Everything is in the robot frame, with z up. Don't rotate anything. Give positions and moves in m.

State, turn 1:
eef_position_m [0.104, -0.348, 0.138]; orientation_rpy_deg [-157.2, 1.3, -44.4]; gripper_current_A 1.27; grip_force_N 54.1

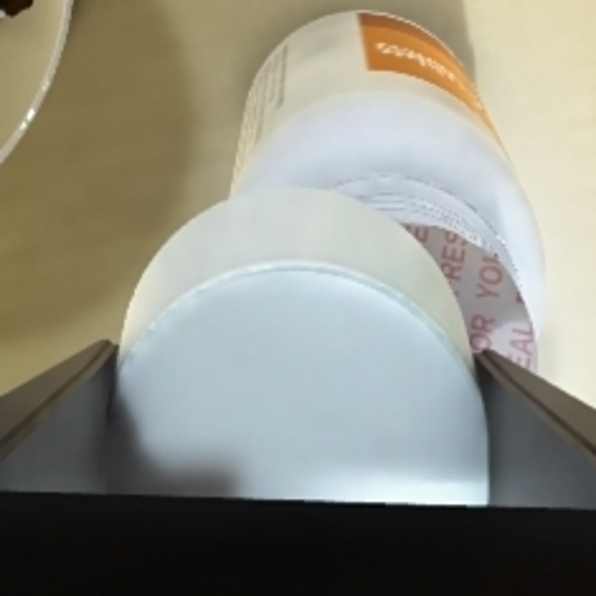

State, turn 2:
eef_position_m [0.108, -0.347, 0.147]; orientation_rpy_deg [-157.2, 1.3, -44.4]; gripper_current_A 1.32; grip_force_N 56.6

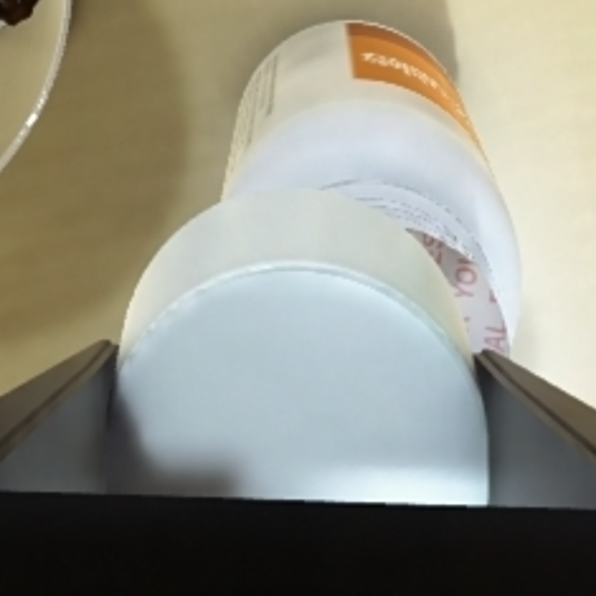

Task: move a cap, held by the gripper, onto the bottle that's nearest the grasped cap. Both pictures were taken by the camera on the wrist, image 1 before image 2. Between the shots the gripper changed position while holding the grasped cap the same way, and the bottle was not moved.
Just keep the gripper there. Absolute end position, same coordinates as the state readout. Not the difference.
[0.108, -0.347, 0.147]
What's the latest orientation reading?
[-157.2, 1.3, -44.4]
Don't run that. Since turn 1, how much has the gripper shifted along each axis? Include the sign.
[0.004, 0.001, 0.009]
